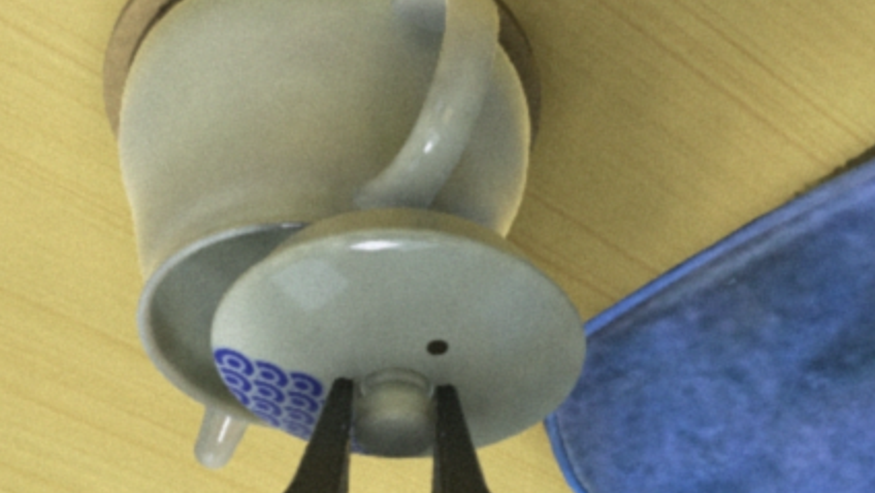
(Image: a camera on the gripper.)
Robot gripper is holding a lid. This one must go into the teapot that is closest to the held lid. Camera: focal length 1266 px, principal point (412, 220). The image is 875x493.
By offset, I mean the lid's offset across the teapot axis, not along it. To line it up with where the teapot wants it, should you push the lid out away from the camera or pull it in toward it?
Push out
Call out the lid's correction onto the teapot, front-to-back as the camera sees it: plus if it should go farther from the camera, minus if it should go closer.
+12.8 mm
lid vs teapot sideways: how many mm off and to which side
16.1 mm, right
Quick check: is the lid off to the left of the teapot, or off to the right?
It's off to the right.
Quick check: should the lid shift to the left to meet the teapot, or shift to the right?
It should shift to the left.
